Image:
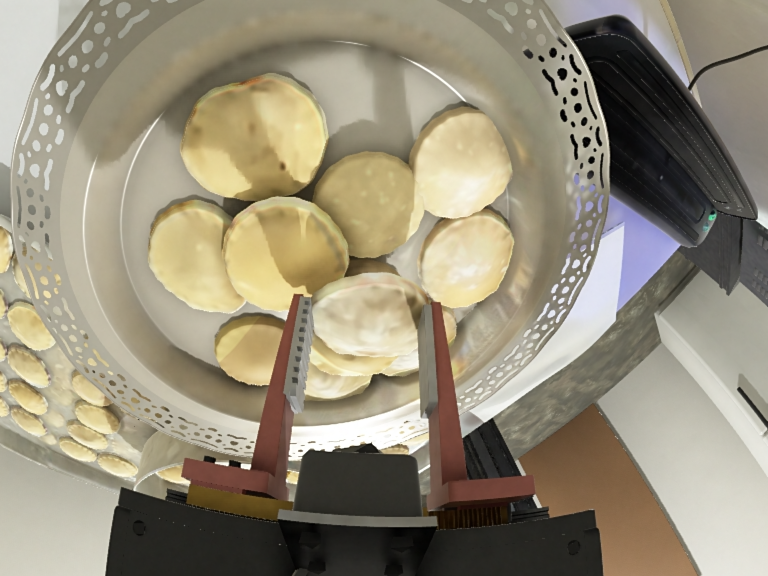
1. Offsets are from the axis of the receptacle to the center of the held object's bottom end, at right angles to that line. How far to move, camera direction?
17 mm toward the camera.

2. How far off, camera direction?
17 mm too far from the camera.

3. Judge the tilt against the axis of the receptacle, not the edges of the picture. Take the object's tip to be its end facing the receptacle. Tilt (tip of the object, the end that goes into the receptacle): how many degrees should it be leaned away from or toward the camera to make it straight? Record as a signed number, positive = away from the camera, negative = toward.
10°

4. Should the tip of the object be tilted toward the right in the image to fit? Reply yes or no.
no

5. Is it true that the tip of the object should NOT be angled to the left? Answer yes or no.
no

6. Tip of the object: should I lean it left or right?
Left.

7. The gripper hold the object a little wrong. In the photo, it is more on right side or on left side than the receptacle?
Right side

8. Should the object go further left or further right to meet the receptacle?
left

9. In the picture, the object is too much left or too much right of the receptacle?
Too much right
